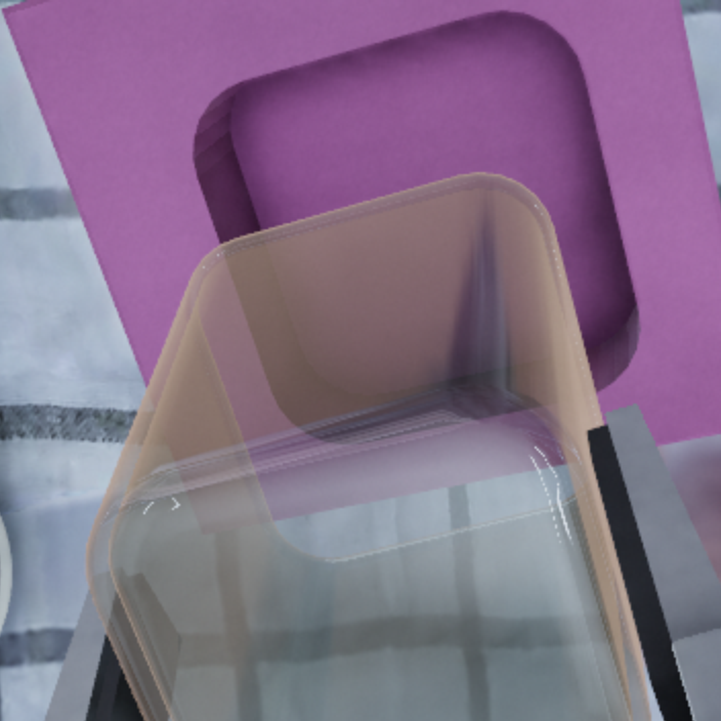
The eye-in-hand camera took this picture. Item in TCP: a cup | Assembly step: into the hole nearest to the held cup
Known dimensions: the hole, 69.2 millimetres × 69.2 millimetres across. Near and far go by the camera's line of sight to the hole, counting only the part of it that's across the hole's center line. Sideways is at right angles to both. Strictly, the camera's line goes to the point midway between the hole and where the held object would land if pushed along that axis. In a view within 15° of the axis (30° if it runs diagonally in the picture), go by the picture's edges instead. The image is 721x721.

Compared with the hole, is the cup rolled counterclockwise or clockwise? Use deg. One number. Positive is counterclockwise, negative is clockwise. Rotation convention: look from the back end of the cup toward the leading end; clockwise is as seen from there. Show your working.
Across its leading end, its midline runs from [227, 426] to [580, 333]
Matched to the hole, that would run from [227, 426] to [580, 334]
So it's rolled about 0°
Answer: 0

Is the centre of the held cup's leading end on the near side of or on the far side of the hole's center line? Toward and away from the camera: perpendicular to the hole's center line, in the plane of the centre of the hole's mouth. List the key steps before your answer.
Leading end at [401, 381], hole at [417, 244]
Gap along the axis ≈ 12.3 mm
Pushed straight in, it lands at [411, 355]
Its miss has a component of 104.2 px to the far side
Scale that way ≈ 5.28 px/mm
Offset = 104.2 / 5.28 = 19.7 mm
Answer: far side

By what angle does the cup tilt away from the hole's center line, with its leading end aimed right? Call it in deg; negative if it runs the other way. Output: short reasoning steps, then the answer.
Leading end at [401, 381]
50 mm back along its center line: [389, 506]
If it were straight, that would be at [347, 514]
The difference has a component of 35.4 px right
At about 7.16 px/mm, that's 35.4 / 7.16 = 4.9 mm
Its back end leans asin(4.9 / 50) = 6° that way, so its leading end points left
Answer: -6

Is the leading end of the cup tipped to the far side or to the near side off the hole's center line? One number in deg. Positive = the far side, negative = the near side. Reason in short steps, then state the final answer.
If it were straight, the cup would be seen about 24° from end-on
It's seen about 21° from end-on
Its back end leans 24 - 21 = 3° to the near side, so its leading end points to the far side
Answer: 3

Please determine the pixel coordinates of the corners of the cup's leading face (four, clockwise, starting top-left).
[165, 257], [535, 152], [622, 497], [284, 580]

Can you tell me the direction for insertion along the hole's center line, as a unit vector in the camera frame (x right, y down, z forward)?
[0.14, -0.41, 0.90]

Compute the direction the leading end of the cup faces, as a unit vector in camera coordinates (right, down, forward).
[0.02, -0.39, 0.92]

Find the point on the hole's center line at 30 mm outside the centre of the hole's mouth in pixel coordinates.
[390, 299]

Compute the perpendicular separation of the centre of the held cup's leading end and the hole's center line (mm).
20.9 mm
